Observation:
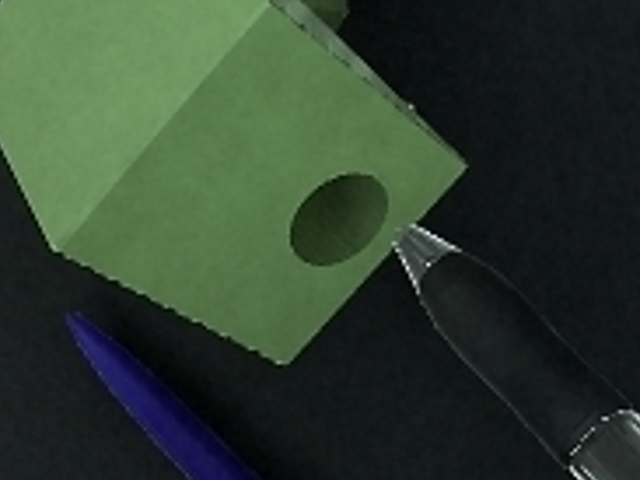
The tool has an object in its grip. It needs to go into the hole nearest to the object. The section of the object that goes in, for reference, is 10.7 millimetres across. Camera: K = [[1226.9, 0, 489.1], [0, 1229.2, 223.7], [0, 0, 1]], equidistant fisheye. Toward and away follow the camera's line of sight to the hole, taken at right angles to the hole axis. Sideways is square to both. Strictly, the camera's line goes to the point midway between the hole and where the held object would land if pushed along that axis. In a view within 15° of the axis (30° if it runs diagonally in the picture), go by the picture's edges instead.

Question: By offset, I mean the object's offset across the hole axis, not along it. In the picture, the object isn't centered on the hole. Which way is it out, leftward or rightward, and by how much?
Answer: Rightward, 5 mm
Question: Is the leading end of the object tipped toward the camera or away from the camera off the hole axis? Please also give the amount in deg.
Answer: 5° toward
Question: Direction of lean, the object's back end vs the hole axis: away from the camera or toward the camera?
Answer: away
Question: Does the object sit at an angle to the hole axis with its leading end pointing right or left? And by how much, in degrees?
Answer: 1° left
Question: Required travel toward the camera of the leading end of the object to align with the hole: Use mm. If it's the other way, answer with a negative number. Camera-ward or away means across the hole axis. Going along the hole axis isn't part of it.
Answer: -5
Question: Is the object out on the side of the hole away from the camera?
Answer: No
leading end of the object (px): (403, 233)
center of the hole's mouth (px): (339, 220)
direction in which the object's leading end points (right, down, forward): [-0.60, -0.59, 0.55]
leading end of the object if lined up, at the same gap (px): (387, 277)
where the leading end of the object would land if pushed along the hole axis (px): (353, 177)
